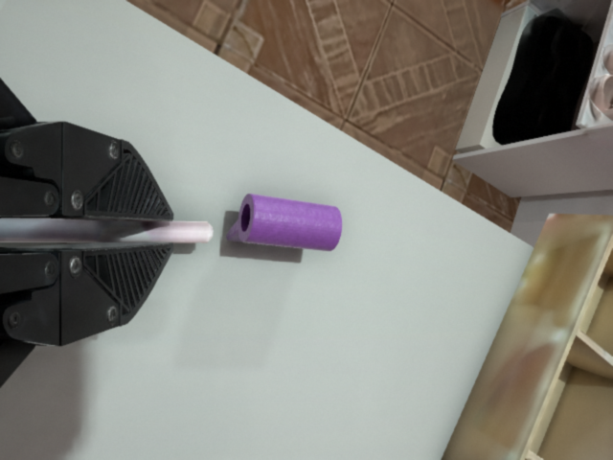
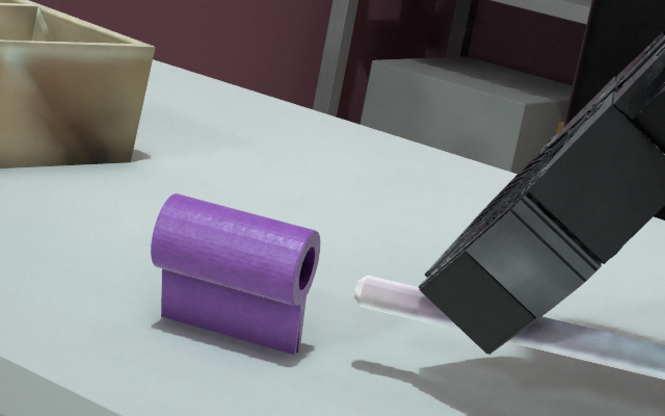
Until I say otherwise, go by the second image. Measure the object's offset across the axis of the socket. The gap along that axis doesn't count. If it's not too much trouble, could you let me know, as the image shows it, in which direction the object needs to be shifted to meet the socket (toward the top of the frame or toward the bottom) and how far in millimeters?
Toward the top of the frame, 1.9 mm
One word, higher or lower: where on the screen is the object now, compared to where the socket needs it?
lower
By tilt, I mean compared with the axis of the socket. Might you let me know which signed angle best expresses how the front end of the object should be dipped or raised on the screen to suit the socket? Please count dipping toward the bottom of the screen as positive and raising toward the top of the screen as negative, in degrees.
-2°
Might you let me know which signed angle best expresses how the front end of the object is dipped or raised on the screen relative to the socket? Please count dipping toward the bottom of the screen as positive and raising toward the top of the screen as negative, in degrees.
+2°
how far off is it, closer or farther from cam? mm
farther, 8.7 mm
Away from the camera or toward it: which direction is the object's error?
Away from the camera.
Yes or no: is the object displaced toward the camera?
No
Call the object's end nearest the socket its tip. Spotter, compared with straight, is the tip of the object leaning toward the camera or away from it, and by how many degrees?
Toward the camera, 5°
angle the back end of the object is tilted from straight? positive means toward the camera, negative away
-5°
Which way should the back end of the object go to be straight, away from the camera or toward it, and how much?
Toward the camera, 5 degrees.
